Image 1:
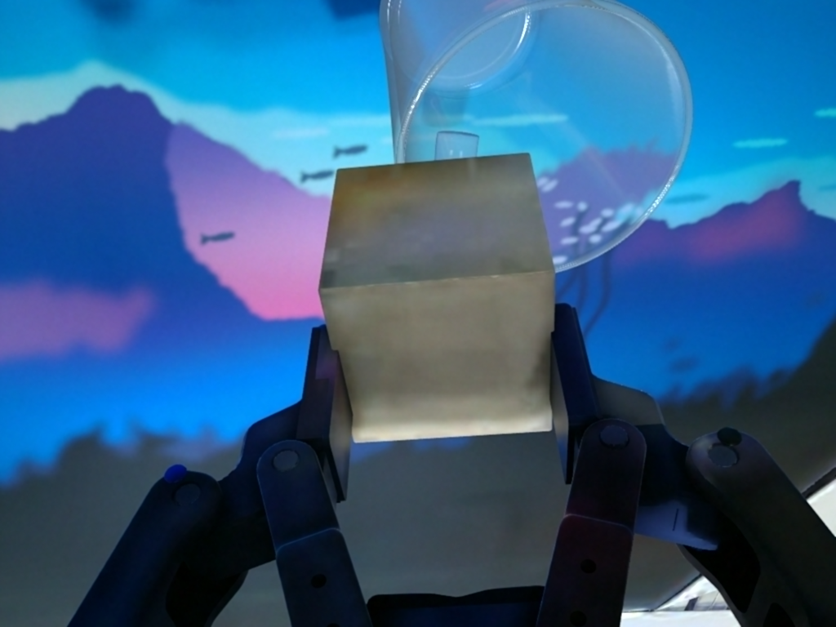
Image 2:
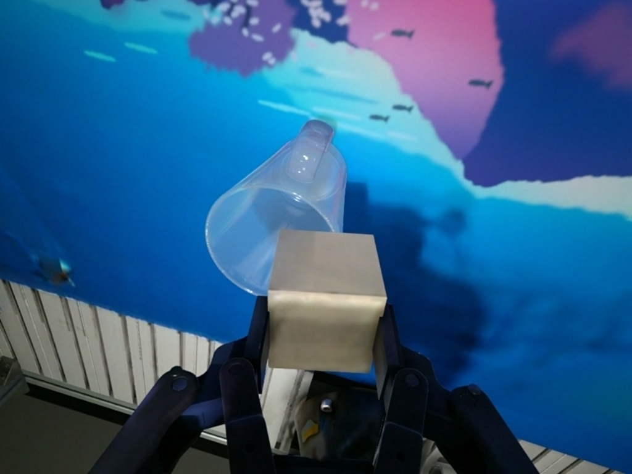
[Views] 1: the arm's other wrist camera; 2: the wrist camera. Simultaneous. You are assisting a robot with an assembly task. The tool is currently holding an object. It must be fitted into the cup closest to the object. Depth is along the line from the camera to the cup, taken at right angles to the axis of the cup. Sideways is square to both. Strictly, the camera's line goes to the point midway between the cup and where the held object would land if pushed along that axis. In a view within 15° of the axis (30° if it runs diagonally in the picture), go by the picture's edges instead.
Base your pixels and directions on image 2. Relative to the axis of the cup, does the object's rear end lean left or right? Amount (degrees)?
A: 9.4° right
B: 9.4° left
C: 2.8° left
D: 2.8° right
A
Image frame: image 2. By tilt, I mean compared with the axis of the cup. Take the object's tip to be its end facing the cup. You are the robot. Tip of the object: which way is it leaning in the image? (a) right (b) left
b
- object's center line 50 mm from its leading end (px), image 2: (323, 336)
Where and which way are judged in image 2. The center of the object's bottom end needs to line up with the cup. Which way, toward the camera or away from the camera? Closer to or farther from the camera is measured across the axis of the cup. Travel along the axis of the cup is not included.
away
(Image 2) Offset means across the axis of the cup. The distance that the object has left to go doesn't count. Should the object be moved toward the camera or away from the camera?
away from the camera
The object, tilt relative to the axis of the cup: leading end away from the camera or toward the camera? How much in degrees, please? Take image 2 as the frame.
away, 3.3°
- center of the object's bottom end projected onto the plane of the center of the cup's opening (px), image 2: (329, 248)
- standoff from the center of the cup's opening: 21 mm
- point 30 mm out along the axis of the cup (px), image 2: (256, 278)
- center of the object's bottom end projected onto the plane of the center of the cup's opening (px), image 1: (426, 201)
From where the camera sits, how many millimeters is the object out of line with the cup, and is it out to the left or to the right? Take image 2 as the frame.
34 mm, to the right
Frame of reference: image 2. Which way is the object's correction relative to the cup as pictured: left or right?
Left
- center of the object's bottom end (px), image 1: (440, 239)
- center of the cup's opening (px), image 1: (547, 155)
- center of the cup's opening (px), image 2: (271, 249)
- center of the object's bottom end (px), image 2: (323, 268)
